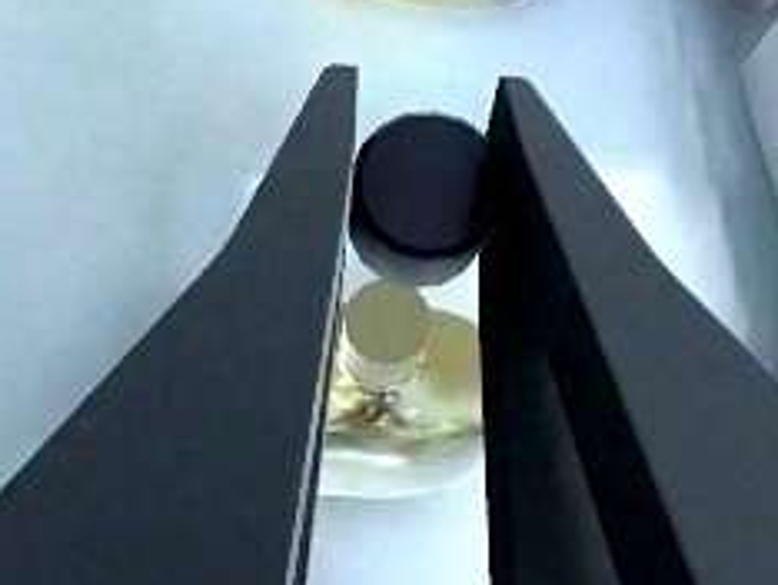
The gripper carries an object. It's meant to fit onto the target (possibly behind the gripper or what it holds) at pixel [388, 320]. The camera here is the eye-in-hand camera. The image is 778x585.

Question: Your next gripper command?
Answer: Swing the object's upper end 8° away from the viewer, pivoting on its bottom. Shift the object 1.8 mm toward the viewer. Then slide it straight on.

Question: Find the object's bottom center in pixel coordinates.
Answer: [417, 219]

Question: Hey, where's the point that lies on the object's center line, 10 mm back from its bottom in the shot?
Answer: [426, 192]

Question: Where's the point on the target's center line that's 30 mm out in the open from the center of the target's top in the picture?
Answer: [409, 231]

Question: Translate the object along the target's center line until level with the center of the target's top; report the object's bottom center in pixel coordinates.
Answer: [394, 307]

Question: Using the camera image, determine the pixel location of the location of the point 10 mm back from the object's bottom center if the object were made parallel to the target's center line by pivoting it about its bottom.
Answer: [427, 178]
